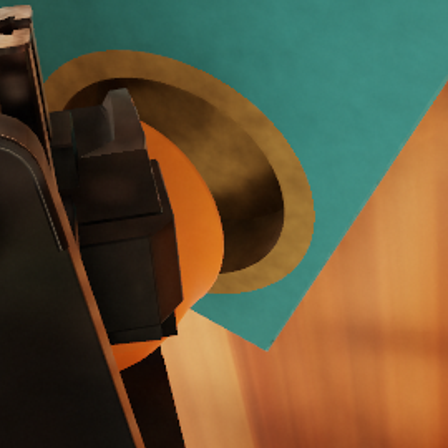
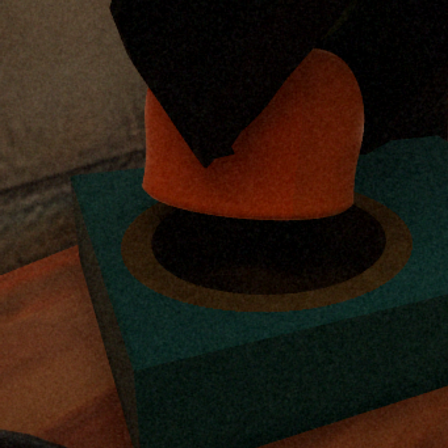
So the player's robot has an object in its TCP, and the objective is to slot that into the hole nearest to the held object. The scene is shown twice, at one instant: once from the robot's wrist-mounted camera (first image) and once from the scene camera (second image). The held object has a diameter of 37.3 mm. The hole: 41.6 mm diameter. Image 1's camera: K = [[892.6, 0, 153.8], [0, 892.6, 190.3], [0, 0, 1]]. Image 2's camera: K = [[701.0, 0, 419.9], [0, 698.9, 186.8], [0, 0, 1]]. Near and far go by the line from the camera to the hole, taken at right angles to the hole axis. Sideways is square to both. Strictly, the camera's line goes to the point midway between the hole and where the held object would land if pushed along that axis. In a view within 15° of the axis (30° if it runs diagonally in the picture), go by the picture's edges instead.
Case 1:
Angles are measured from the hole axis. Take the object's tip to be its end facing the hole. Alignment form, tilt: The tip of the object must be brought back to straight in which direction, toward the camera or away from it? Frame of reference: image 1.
The tip must be brought back 7° toward the camera.
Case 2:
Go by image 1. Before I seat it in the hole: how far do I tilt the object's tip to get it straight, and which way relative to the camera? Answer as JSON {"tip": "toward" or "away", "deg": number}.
{"tip": "toward", "deg": 7}
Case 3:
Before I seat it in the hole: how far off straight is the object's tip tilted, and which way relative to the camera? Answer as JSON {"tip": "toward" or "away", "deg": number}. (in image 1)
{"tip": "away", "deg": 7}
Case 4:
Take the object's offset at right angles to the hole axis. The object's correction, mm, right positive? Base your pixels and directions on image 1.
2.5 mm
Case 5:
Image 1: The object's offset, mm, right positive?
-2.5 mm
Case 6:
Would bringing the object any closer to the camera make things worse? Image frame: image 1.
No
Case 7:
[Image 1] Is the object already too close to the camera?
No
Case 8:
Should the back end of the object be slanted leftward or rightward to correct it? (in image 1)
It should be slanted rightward.
